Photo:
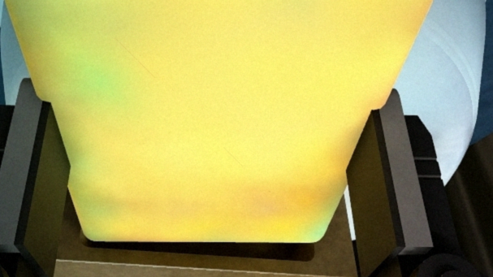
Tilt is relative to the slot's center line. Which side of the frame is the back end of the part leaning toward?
Left
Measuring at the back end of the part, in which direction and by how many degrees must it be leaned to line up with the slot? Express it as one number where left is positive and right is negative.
-6°
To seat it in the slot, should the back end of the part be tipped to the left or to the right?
right
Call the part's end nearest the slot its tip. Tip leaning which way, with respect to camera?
Away from the camera.
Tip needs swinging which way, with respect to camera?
Toward the camera.
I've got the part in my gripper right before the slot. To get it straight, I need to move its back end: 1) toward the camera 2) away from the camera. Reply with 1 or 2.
2
